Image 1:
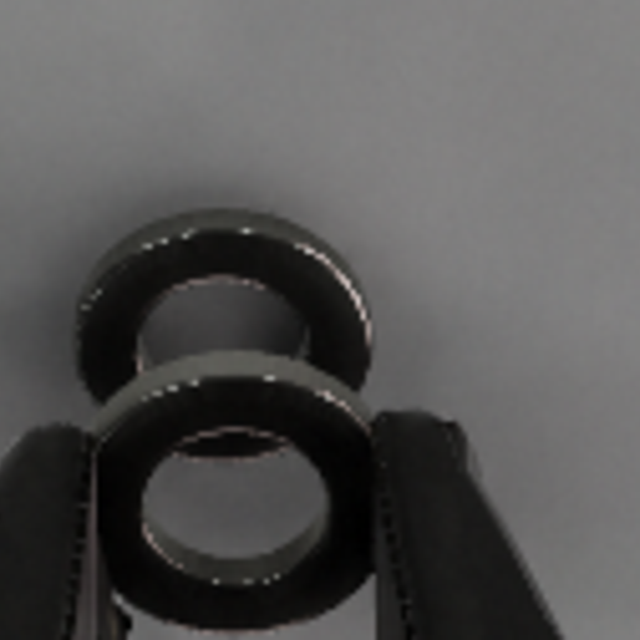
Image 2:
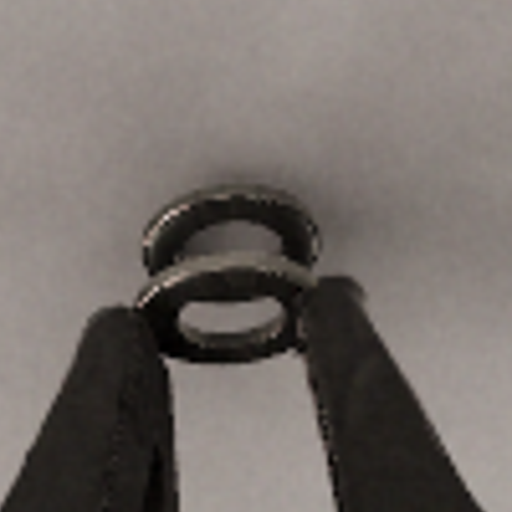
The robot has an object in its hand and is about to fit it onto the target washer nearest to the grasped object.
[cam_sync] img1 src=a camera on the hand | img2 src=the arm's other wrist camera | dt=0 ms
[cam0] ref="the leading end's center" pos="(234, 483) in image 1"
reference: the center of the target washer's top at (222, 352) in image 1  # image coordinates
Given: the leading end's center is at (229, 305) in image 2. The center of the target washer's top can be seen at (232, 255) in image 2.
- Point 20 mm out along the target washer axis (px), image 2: (248, 419)
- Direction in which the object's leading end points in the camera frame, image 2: [-0.09, -0.83, 0.56]
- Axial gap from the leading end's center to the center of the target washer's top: 0.8 cm
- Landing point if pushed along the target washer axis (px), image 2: (224, 245)
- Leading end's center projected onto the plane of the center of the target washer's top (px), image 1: (233, 377)
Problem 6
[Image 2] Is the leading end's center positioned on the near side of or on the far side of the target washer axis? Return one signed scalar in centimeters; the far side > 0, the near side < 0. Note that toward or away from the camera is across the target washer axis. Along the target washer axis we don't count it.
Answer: -0.2
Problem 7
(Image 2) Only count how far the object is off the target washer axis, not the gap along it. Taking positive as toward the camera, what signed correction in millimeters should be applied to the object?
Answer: -2 mm
